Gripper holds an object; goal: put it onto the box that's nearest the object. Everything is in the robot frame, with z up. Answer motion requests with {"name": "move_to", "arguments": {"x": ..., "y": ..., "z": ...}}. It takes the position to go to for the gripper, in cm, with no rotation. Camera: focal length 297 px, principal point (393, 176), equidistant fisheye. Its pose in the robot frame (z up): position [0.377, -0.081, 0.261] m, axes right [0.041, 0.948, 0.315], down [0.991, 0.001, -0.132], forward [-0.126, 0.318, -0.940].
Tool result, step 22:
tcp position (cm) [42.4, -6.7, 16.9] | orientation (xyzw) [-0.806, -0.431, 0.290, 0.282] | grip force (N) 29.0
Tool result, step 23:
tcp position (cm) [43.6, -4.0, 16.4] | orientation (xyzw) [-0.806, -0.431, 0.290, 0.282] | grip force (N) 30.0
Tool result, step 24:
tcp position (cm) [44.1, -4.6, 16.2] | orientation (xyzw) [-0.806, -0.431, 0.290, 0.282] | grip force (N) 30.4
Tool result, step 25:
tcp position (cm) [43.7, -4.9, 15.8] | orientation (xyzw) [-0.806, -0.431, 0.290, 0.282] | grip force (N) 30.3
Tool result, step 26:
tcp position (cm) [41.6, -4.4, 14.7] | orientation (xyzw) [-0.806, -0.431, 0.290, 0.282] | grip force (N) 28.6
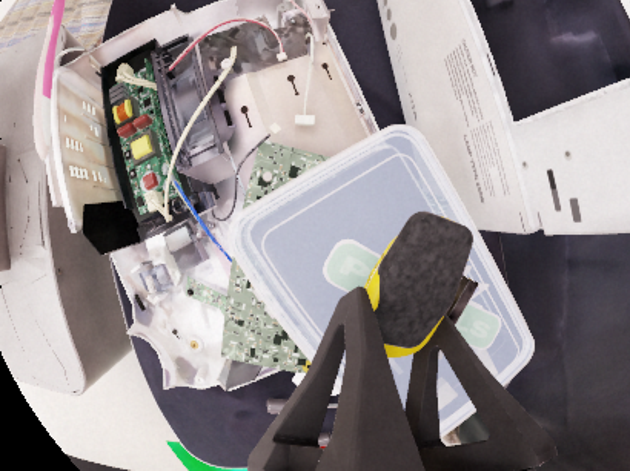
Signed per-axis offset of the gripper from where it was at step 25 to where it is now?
[-2.1, 0.5, -1.1]

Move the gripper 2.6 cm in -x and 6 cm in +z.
{"name": "move_to", "arguments": {"x": 39.0, "y": -4.4, "z": 20.7}}

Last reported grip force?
28.6 N
